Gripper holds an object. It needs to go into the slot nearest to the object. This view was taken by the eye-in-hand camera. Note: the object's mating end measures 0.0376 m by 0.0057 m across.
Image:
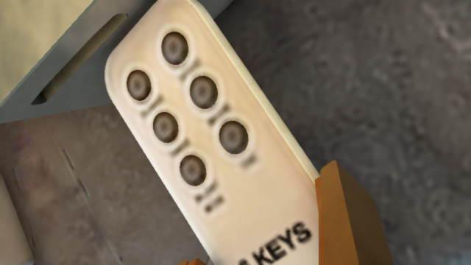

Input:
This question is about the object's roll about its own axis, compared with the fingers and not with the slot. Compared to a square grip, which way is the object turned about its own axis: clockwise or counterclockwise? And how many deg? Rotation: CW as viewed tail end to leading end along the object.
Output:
7° counterclockwise
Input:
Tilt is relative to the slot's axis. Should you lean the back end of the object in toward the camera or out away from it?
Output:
away
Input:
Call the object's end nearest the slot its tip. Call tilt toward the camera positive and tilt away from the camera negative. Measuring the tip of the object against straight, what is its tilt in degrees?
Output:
-2°
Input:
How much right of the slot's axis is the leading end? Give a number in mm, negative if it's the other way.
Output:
18
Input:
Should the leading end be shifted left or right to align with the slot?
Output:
left
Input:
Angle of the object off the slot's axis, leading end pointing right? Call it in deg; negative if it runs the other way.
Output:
1
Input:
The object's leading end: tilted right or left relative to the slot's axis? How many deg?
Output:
1° right
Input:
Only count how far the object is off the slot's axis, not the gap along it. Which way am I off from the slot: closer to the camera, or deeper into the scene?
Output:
Closer to the camera.
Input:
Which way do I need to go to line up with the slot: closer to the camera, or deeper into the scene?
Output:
Deeper into the scene.
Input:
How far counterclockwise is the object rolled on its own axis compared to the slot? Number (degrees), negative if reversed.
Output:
6
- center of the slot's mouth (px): (76, 61)
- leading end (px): (136, 27)
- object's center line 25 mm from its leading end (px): (188, 106)
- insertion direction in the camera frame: [-0.57, -0.81, 0.13]
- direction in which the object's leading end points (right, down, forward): [-0.55, -0.82, 0.16]
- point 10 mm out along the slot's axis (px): (97, 92)
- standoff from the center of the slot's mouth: 3 mm
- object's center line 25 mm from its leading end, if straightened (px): (190, 106)
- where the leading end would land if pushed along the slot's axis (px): (131, 19)
